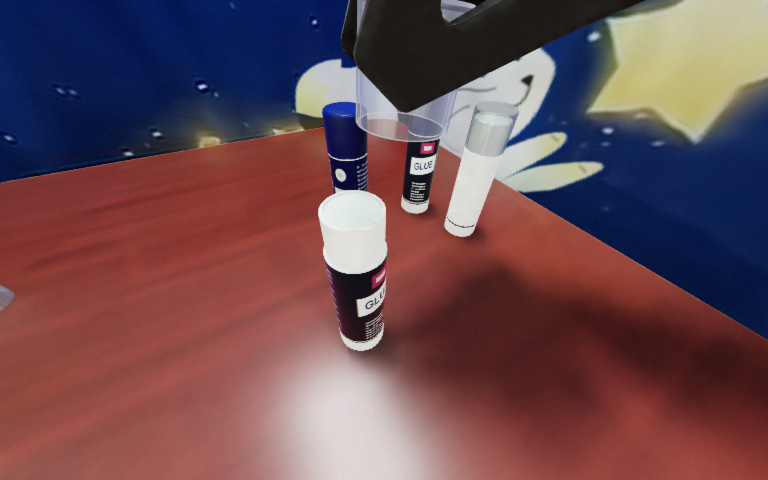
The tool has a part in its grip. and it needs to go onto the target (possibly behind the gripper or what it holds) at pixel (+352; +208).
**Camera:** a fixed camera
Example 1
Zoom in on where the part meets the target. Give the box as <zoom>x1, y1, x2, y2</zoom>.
<zoom>240, 40, 500, 300</zoom>
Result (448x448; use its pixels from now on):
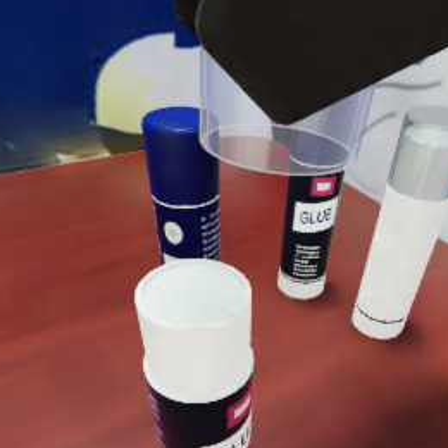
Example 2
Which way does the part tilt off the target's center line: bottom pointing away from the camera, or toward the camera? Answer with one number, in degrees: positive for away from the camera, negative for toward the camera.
-3
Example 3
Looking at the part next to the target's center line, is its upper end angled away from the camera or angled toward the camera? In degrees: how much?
3° away
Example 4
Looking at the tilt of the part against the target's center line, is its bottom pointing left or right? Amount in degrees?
4° left
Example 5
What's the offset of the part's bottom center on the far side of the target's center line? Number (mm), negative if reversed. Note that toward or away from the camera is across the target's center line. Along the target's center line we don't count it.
+4
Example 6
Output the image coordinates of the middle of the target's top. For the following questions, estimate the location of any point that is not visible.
[193, 290]
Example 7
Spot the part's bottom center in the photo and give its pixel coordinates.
[278, 146]
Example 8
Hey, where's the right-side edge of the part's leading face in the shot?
[354, 153]
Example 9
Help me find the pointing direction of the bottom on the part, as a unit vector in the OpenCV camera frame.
[-0.09, 0.74, 0.66]
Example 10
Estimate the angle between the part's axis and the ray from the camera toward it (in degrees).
74
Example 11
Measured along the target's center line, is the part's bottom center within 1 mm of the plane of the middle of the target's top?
No
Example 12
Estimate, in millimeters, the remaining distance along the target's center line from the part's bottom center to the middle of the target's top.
25 mm
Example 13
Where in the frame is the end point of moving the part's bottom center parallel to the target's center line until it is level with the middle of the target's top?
[268, 276]
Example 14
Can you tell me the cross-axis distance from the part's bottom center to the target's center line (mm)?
15
